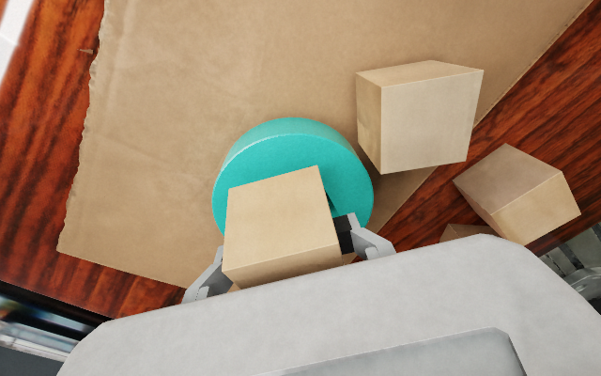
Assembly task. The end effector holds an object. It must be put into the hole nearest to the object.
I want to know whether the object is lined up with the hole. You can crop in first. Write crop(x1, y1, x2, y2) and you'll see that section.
crop(120, 30, 360, 270)
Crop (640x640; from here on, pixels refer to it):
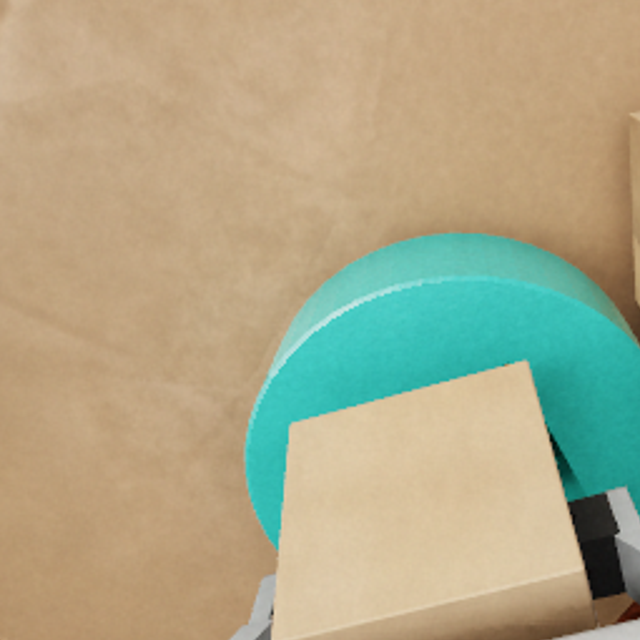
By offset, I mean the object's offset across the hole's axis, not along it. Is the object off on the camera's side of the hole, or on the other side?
the camera's side
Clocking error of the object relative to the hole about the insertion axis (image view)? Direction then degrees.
CW 13 deg
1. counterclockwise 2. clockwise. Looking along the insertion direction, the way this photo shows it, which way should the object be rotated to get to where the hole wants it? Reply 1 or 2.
1
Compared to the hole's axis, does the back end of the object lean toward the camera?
no
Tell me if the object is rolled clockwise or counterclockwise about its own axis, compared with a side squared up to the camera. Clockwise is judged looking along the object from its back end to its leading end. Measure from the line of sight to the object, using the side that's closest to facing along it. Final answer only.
counterclockwise
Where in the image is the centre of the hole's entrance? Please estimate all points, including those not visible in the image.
[465, 482]
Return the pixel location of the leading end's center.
[439, 464]
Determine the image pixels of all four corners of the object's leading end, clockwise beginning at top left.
[289, 422], [527, 358], [562, 498], [371, 546]
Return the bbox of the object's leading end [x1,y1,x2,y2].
[289, 358, 562, 546]
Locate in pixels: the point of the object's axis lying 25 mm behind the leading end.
[449, 540]
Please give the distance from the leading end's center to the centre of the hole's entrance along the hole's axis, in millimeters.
19
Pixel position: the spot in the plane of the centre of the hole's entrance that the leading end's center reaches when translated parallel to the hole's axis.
[438, 427]
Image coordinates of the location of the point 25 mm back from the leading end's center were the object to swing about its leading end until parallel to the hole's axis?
[440, 523]
